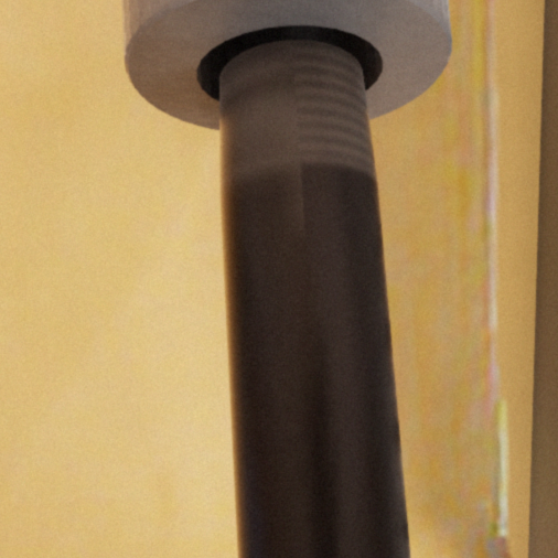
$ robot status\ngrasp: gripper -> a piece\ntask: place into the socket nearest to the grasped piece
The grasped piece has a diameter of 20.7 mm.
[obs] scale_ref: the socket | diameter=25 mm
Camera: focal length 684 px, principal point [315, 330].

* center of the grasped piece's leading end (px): [291, 81]
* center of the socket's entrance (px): [290, 75]
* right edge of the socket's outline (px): [382, 69]
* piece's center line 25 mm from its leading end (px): [303, 260]
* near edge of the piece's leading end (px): [288, 39]
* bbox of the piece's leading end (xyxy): [219, 39, 363, 115]
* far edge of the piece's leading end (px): [293, 115]
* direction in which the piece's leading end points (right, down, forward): [-0.07, -0.99, 0.16]
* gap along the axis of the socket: 0.8 mm
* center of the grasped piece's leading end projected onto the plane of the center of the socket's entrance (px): [290, 75]
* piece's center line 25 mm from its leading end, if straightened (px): [304, 263]
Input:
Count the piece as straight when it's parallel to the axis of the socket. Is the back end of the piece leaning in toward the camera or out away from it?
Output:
toward
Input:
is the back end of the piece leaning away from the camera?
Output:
no
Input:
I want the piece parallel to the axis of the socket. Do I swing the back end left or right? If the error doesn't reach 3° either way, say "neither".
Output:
neither
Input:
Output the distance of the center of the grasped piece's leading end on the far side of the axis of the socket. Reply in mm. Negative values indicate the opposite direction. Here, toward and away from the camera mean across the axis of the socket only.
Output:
0.0
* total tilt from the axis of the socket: 4°
